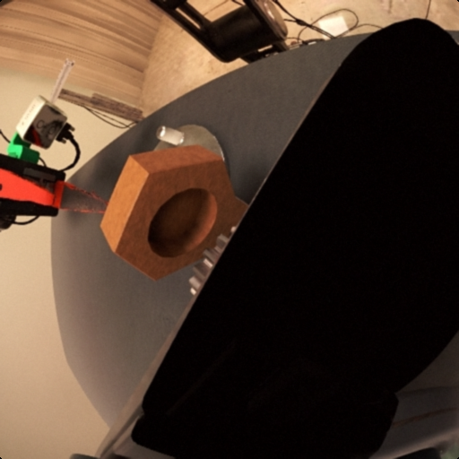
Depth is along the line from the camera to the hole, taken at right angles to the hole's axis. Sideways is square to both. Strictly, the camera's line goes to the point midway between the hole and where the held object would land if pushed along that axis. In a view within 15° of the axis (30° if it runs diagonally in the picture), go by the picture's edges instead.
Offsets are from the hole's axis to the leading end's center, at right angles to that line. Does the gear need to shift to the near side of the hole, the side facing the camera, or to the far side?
near
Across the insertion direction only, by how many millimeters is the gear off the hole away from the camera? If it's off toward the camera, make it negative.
+6.1 mm
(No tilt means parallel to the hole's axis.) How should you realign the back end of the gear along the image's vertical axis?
Tilt it down
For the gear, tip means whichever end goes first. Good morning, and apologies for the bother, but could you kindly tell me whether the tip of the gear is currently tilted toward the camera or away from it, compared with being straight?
Toward
